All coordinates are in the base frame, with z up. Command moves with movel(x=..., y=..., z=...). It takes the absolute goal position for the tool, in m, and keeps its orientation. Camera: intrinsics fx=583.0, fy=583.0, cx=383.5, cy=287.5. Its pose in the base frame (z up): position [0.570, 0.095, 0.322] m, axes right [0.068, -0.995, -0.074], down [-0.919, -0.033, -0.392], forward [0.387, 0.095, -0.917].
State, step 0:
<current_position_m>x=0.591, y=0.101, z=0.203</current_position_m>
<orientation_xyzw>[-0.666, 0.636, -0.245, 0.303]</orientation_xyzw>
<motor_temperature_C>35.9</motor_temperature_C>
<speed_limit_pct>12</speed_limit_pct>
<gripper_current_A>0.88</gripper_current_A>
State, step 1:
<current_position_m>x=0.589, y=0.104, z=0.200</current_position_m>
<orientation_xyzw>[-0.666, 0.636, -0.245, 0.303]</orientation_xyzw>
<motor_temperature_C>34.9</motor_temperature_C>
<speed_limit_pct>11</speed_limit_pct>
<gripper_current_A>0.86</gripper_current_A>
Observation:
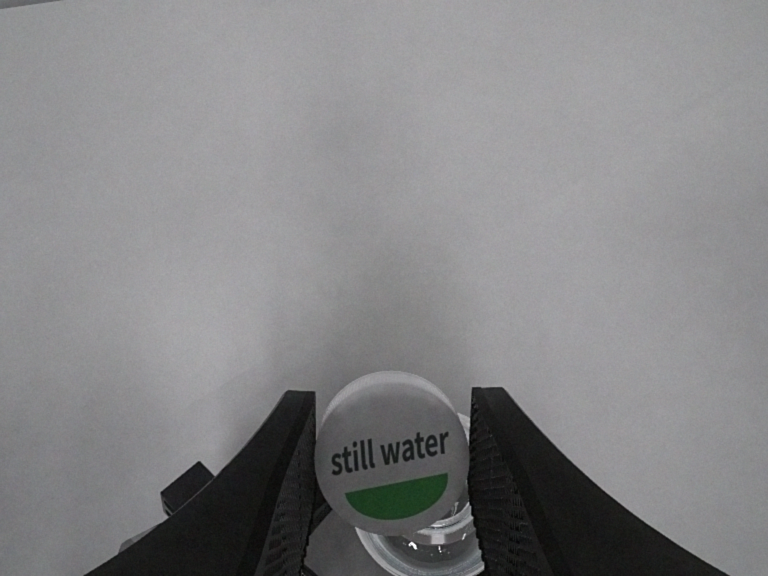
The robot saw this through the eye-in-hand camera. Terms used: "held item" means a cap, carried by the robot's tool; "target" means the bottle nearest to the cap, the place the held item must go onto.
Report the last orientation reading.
[-0.666, 0.636, -0.245, 0.303]

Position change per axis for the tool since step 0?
x=-0.002, y=0.003, z=-0.003

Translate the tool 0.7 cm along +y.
movel(x=0.589, y=0.111, z=0.200)

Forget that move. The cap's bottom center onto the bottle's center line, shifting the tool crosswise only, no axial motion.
movel(x=0.585, y=0.095, z=0.200)
